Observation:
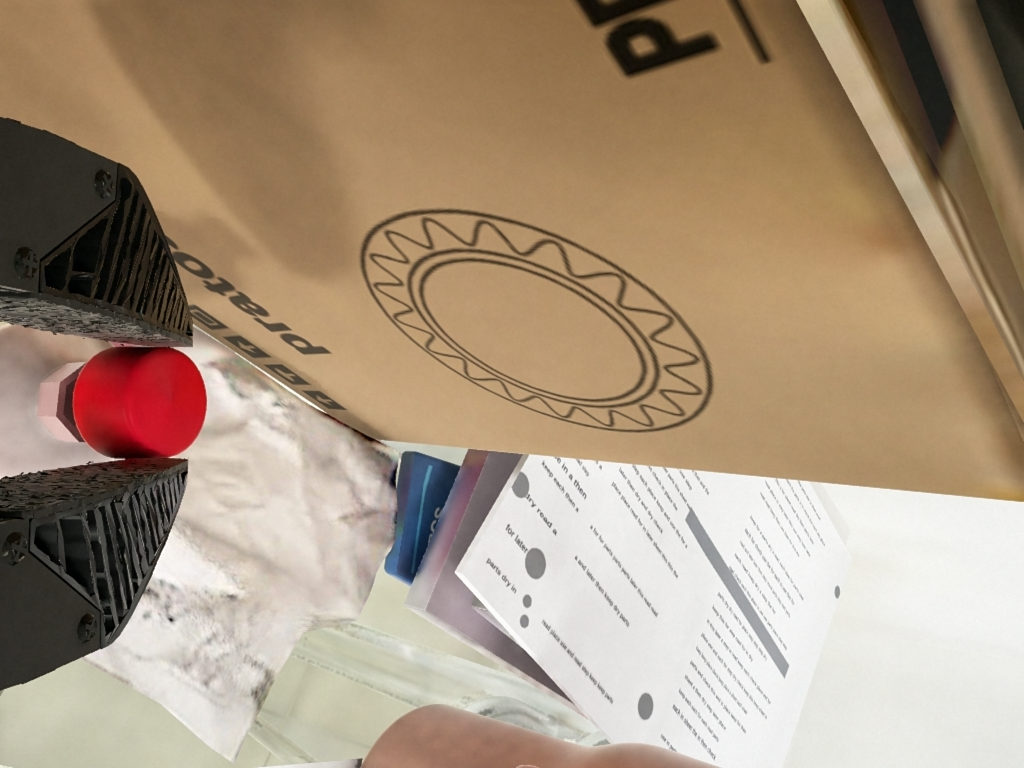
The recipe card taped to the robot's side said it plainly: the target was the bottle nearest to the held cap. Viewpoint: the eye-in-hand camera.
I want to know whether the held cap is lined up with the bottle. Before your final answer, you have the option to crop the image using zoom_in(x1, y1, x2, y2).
zoom_in(30, 320, 200, 490)
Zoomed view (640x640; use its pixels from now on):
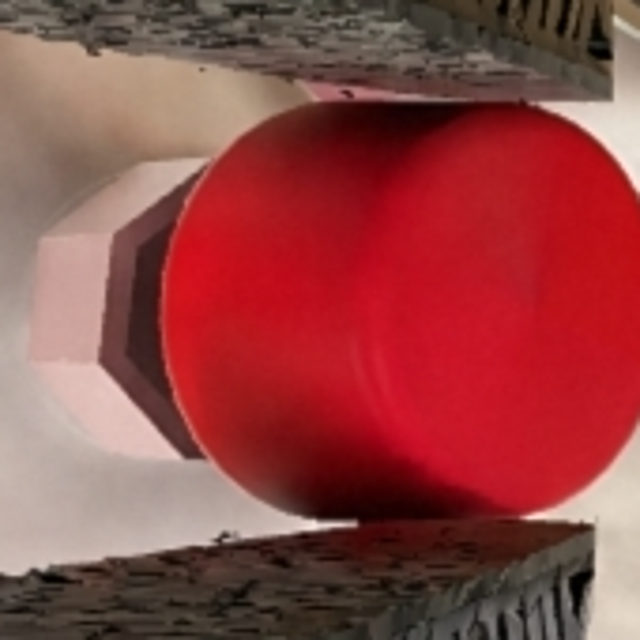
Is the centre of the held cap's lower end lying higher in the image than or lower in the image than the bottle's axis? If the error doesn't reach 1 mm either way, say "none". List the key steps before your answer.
Leading end at (322, 311), bottle at (266, 310)
Gap along the axis ≈ 7.3 mm
Pushed straight on, it lands at (271, 310)
Its miss has a component of 0.7 px up in the image
Scale that way ≈ 17.07 px/mm
Offset = 0.7 / 17.07 = 0.0 mm
Answer: none
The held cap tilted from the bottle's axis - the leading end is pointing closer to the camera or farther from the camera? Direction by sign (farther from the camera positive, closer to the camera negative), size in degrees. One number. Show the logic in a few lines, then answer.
If it were straight, the held cap would be seen about 22° from end-on
It's seen about 44° from end-on
Its rear end leans 44 - 22 = 22° farther from the camera, so its leading end points closer to the camera
Answer: -22
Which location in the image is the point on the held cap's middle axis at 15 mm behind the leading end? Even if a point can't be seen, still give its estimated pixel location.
(527, 309)
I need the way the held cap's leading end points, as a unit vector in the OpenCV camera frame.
[-0.93, 0.01, 0.37]
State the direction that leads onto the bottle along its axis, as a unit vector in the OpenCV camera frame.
[-0.72, 0.01, 0.69]
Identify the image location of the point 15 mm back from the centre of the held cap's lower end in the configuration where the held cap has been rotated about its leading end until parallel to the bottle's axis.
(435, 313)
